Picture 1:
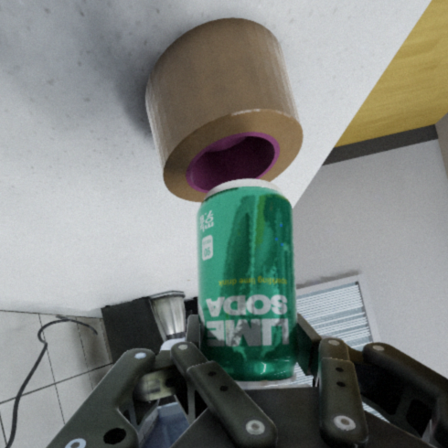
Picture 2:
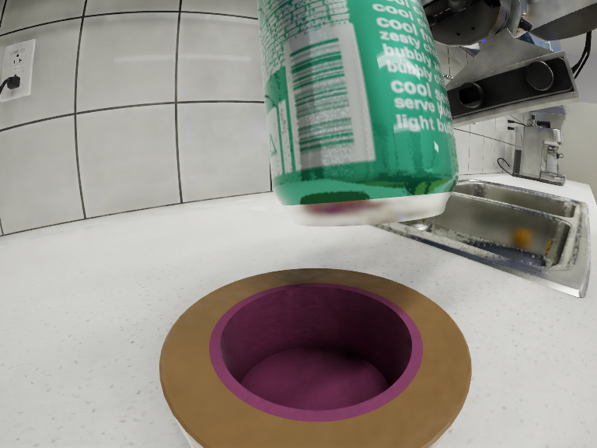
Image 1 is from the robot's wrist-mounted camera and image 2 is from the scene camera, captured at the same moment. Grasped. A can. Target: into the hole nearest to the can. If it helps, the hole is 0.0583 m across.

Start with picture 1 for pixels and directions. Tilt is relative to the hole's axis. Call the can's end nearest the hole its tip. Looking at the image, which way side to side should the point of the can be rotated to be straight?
Left

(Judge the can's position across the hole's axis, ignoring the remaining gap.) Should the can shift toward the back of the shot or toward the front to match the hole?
Toward the back

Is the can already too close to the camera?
Yes

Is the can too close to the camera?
Yes.

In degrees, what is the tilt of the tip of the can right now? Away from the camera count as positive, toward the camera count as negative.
+3.8°
